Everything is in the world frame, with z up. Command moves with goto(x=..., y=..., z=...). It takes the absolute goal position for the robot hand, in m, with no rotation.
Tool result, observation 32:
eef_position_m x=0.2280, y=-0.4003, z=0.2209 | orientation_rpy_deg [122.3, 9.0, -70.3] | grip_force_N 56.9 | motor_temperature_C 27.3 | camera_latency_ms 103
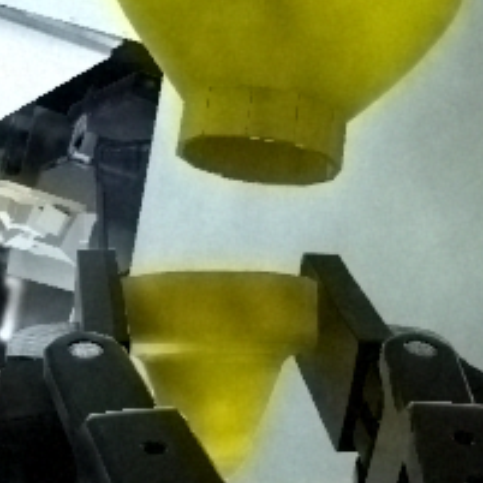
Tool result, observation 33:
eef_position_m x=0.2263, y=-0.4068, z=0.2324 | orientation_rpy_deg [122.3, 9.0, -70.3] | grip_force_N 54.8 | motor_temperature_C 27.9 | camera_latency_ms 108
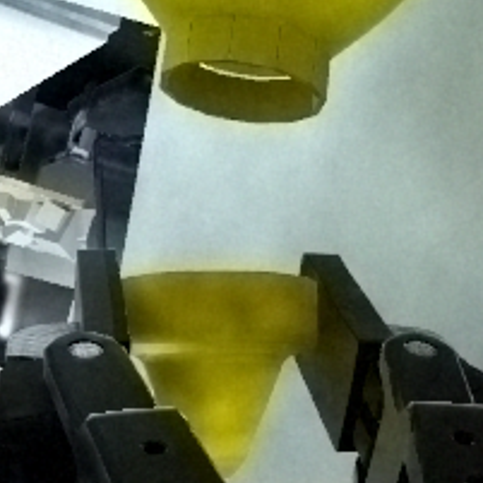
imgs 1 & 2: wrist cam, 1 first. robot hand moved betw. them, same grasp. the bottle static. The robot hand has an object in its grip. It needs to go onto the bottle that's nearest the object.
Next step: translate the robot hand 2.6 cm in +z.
goto(x=0.2263, y=-0.4068, z=0.2584)
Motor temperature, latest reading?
27.9 C
